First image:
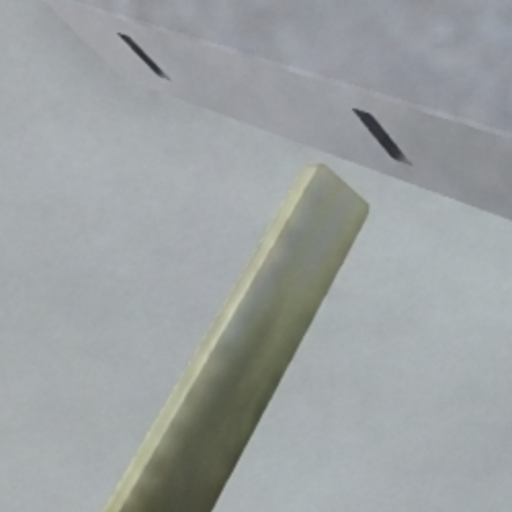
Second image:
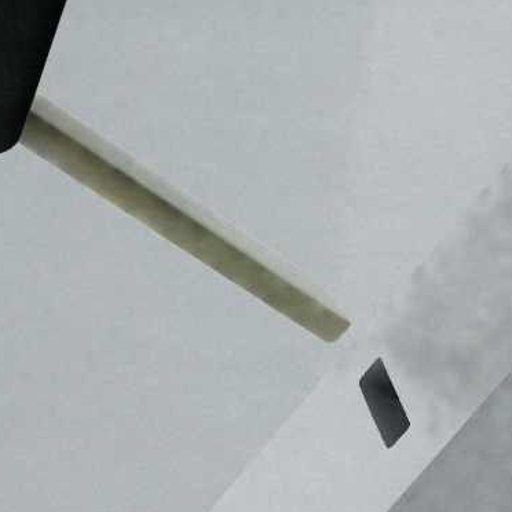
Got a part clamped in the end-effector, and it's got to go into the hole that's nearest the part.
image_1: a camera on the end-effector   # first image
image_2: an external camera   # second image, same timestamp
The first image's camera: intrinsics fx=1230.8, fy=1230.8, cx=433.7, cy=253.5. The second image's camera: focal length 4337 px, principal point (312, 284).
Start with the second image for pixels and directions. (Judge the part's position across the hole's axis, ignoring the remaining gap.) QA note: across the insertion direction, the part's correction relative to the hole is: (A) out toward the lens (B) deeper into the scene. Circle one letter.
A
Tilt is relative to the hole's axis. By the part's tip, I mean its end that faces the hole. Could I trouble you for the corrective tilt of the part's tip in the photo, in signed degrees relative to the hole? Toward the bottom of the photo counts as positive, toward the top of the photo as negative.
-9°
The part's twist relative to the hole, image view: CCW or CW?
CCW
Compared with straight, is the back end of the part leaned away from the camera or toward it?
Toward the camera
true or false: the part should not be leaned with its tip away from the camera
true
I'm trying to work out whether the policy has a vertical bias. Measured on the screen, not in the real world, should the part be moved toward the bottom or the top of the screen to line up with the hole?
Bottom
